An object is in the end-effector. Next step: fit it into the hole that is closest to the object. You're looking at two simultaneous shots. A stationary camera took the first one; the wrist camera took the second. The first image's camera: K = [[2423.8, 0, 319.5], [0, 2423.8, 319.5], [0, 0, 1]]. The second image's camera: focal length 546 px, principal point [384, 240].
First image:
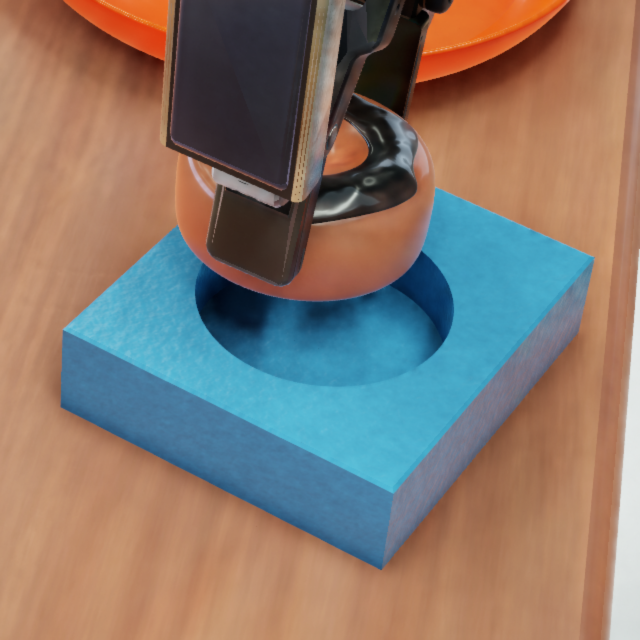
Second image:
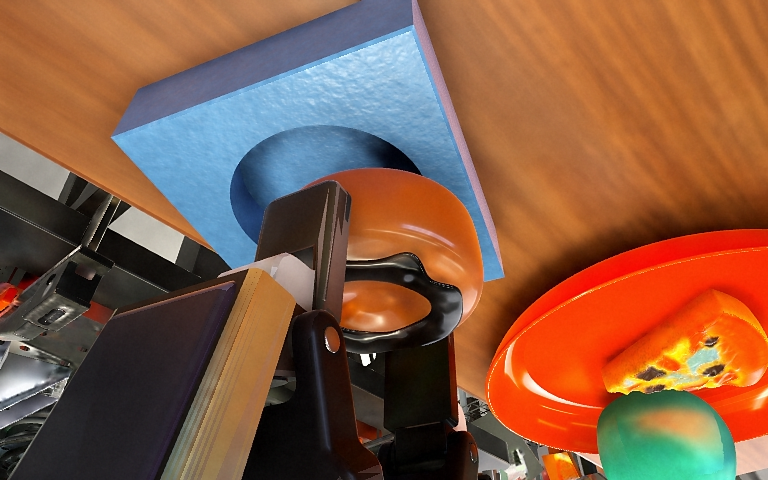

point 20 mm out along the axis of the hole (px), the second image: [325, 256]
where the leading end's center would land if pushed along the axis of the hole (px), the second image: [374, 211]
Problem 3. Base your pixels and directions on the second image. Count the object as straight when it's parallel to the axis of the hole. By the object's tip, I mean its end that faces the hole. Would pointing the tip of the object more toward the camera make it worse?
Yes
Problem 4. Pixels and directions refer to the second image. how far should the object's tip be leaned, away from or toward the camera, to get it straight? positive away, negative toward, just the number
+3°
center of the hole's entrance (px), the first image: [324, 297]
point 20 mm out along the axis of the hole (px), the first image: [332, 232]
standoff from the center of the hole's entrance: 11.0 mm
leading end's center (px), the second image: [373, 237]
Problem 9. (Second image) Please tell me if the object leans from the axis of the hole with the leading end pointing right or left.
left
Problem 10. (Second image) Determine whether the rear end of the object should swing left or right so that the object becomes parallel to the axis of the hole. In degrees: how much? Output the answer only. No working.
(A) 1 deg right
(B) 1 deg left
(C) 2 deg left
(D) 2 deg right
C
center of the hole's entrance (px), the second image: [330, 208]
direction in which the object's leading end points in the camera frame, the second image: [-0.02, -0.77, 0.64]
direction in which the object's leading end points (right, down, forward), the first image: [-0.12, 0.78, 0.62]
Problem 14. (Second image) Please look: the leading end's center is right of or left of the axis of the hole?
right
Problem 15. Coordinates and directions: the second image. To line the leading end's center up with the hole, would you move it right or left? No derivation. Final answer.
left
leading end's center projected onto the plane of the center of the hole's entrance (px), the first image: [295, 263]
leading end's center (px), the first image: [299, 228]
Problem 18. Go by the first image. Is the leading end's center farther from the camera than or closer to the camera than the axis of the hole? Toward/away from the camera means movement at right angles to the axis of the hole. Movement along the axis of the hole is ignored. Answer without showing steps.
farther
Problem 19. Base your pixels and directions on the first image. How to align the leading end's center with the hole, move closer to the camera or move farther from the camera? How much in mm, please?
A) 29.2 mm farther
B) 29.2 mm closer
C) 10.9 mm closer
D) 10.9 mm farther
C
